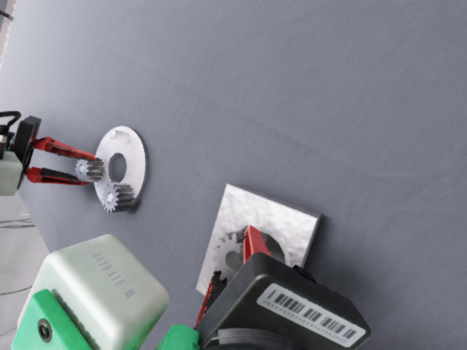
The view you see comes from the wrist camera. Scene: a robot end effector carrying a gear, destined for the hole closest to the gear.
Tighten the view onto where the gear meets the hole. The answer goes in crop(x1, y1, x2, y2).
crop(200, 200, 320, 320)
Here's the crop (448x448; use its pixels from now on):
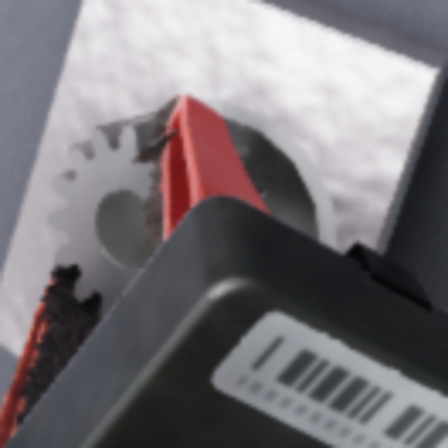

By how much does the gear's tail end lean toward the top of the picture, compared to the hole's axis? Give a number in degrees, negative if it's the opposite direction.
+2

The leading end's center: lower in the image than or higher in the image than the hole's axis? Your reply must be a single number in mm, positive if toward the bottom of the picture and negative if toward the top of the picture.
-4.5

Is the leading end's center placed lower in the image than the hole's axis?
No

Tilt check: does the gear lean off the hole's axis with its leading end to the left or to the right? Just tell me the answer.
Right

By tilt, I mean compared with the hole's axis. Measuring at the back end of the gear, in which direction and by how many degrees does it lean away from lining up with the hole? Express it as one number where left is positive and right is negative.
+5°

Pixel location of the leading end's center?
[185, 199]

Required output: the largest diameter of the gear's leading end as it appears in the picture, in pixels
193 px

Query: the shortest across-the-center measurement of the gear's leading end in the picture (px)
152 px

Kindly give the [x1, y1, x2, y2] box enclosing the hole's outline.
[126, 116, 319, 328]

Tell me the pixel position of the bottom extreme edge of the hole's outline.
[217, 327]

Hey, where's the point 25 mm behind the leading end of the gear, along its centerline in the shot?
[126, 228]

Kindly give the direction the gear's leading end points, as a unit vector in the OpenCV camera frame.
[0.55, 0.08, 0.83]

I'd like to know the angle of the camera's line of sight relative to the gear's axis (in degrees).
33°

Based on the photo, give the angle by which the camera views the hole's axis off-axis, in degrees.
28°

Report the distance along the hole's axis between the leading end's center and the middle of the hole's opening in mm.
3.0 mm

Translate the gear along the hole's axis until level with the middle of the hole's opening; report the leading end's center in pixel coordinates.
[190, 196]

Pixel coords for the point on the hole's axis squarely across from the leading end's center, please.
[211, 224]

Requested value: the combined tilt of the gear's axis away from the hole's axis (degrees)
6°
